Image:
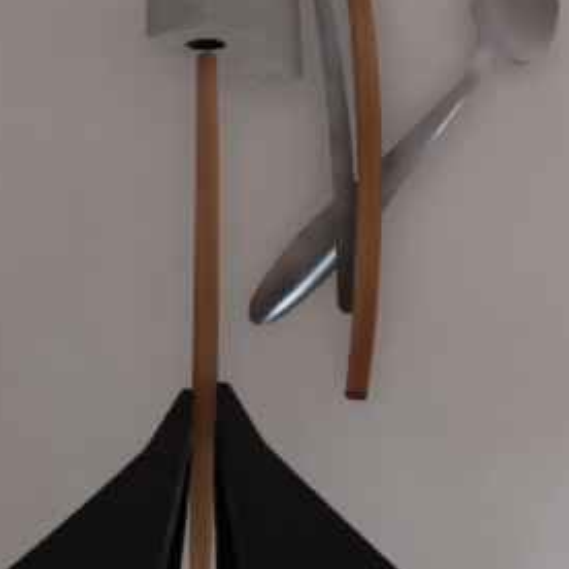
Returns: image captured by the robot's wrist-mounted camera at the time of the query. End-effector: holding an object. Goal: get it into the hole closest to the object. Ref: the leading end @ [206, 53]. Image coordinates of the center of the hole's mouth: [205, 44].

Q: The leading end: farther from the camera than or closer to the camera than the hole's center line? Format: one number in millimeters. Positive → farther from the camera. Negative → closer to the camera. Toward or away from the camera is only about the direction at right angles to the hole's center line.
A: +1.6

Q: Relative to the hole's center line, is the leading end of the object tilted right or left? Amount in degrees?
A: right, 0.7°

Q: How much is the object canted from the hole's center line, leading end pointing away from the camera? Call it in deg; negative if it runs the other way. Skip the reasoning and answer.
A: -1.9
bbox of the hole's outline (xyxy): [187, 39, 224, 49]
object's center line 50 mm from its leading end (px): [206, 268]
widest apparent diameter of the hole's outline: 37 px
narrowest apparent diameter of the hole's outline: 10 px
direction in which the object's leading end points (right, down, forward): [0.00, -0.96, -0.29]
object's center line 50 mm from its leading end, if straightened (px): [209, 269]
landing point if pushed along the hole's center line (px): [206, 46]
